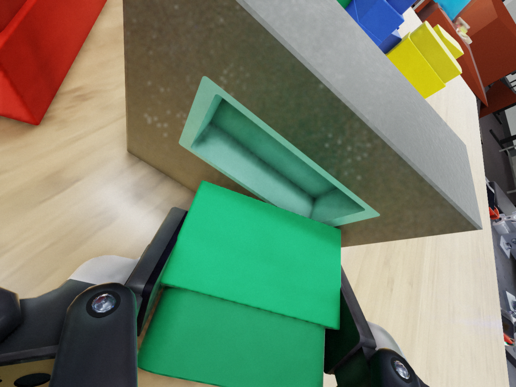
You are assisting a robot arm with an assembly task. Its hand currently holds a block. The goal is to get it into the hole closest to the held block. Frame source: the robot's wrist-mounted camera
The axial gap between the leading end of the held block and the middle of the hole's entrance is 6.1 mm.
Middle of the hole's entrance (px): [273, 177]
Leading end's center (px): [263, 219]
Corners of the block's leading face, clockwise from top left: [201, 179], [342, 229], [305, 247], [195, 210]
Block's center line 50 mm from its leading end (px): [236, 346]
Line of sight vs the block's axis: 65 deg
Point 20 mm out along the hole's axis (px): [254, 221]
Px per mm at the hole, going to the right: 2.6
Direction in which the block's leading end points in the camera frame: [0.20, -0.83, 0.53]
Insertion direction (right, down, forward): [0.36, -0.78, 0.51]
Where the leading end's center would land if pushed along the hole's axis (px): [267, 208]
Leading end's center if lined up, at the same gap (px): [268, 189]
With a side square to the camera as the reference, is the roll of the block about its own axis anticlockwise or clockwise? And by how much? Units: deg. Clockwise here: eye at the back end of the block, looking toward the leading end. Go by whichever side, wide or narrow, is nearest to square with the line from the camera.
Clockwise, 15 deg
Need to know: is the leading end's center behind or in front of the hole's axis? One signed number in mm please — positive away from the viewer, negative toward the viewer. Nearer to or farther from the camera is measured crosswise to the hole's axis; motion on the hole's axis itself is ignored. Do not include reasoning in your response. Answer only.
25.8
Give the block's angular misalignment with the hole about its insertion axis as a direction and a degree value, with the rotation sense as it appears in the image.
anticlockwise 12 deg
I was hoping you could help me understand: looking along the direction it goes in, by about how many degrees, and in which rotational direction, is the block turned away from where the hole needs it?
12° counterclockwise
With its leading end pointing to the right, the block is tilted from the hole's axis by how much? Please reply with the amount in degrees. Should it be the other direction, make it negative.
-9
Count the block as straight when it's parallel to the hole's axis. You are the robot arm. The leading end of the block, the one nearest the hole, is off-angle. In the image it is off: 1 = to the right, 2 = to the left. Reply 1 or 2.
2
